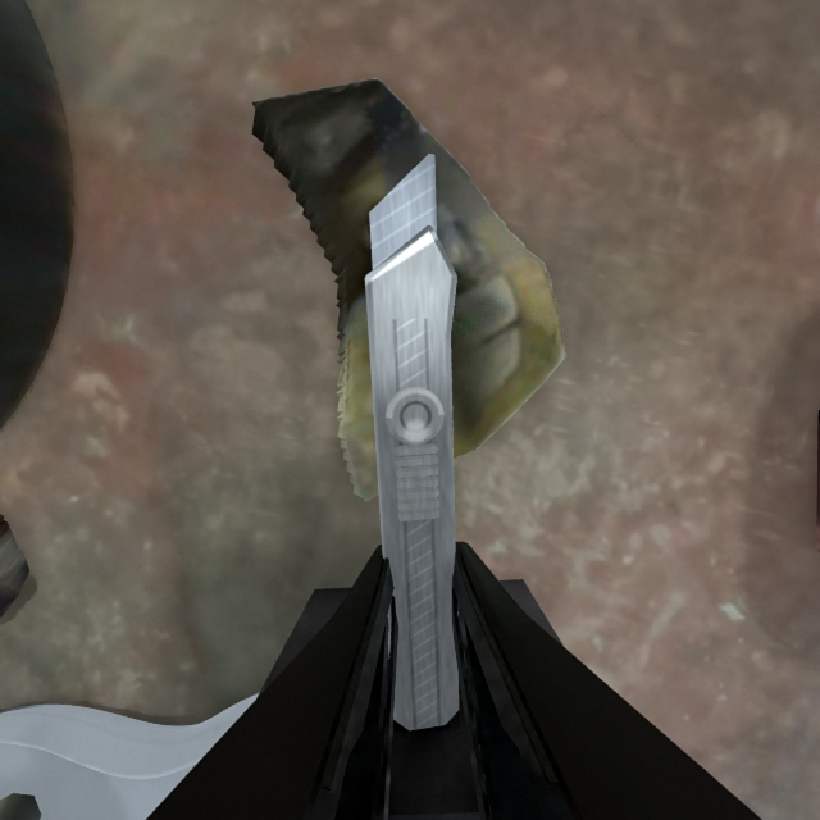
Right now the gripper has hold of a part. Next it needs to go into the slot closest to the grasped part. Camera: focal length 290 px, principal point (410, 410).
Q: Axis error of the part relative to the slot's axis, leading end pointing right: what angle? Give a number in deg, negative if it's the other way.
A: -1
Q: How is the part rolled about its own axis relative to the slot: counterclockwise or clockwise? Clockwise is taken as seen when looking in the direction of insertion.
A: Counterclockwise
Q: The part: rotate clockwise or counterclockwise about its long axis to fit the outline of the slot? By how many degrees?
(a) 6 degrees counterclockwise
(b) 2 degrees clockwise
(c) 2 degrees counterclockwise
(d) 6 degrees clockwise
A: d
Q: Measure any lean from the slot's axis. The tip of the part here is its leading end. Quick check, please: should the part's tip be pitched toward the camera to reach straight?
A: Yes
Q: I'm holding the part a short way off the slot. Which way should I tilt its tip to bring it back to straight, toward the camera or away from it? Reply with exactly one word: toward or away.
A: toward
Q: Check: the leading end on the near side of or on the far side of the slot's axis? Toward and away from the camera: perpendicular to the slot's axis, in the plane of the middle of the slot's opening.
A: Near side
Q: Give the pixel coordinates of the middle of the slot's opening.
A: (417, 716)
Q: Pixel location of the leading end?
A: (425, 718)
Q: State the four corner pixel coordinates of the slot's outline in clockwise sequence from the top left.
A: (384, 706), (449, 703), (452, 728), (382, 730)
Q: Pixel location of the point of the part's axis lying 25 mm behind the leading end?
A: (423, 651)
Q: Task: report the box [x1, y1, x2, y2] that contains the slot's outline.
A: [382, 703, 452, 730]
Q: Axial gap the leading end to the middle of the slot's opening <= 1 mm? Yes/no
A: Yes
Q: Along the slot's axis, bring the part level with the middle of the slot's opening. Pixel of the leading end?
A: (426, 719)
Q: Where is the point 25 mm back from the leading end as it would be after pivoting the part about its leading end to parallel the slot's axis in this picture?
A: (421, 642)
